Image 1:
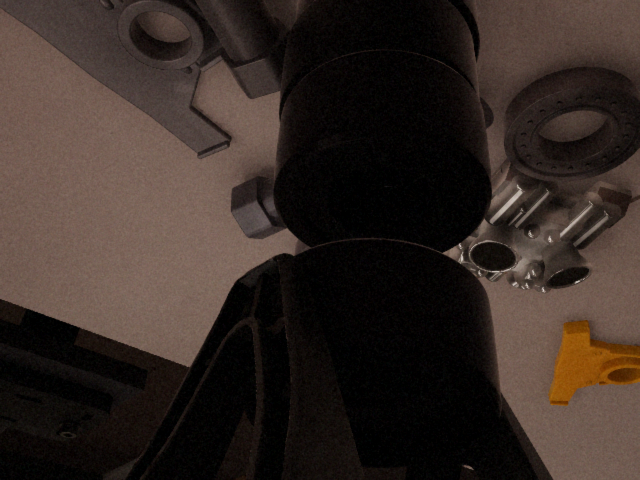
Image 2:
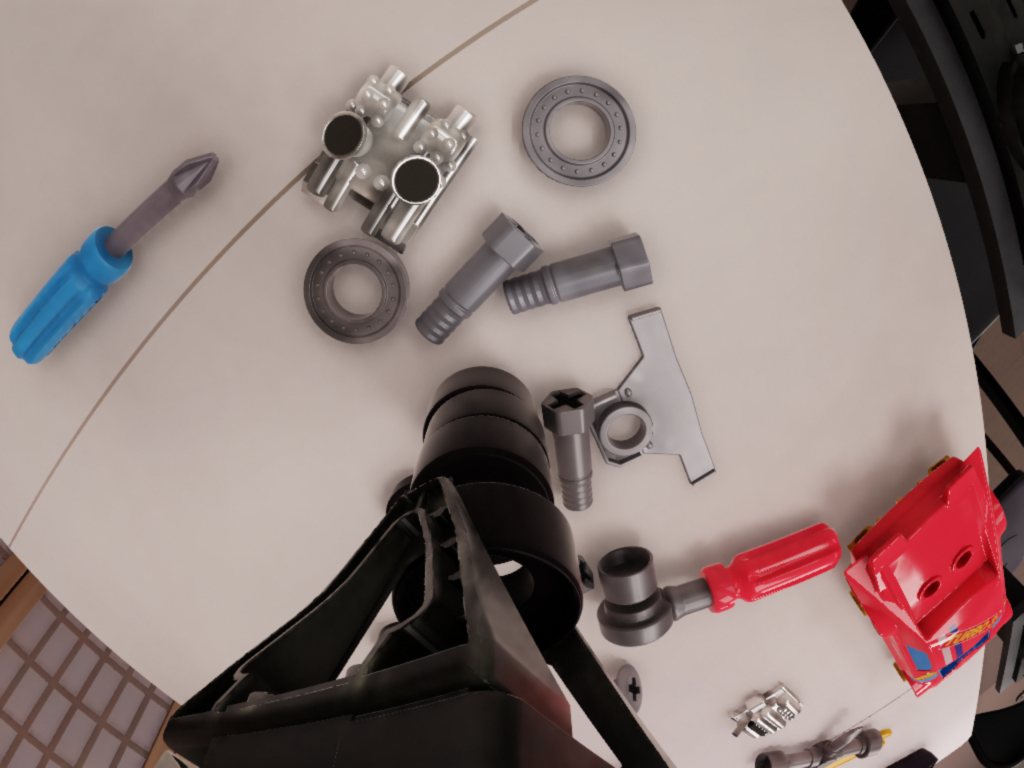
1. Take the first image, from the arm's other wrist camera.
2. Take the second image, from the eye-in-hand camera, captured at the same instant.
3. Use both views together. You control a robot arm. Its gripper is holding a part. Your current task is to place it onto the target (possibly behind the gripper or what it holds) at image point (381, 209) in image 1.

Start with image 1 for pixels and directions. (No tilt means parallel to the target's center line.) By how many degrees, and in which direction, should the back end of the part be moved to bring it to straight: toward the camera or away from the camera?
5°, away from the camera

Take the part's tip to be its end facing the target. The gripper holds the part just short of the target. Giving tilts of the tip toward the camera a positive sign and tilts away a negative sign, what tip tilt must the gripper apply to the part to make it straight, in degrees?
+5°

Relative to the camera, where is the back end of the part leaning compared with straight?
Toward the camera

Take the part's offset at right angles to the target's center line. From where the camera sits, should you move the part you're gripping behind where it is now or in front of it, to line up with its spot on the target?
In front

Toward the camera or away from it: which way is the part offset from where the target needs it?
Away

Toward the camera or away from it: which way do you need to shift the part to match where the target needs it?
Toward

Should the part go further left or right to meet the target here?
right
